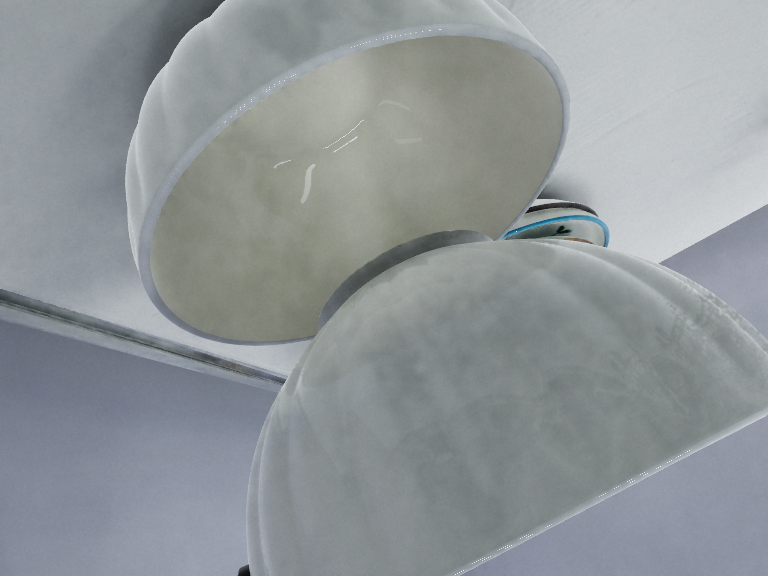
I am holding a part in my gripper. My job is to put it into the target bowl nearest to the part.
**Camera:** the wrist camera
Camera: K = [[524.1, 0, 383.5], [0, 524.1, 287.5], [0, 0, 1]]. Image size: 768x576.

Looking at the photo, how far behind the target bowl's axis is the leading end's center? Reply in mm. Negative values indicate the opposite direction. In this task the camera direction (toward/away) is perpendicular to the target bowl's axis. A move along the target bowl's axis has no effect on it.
11.3
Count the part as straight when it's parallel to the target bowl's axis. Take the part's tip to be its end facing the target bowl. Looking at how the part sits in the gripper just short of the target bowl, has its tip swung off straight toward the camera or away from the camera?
Its tip has swung 4° away from the camera.
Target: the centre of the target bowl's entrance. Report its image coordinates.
(374, 229)
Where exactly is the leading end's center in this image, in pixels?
(409, 295)
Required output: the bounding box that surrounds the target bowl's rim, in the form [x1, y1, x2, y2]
[152, 36, 564, 339]
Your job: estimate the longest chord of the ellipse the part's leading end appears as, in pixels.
198
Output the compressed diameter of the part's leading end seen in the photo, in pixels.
89
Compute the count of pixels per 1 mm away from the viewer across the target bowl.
1.9
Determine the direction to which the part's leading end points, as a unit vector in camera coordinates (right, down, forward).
[-0.39, -0.79, 0.48]
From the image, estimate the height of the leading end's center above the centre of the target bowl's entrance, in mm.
17.6
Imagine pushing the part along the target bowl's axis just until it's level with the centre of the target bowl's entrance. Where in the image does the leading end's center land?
(384, 246)
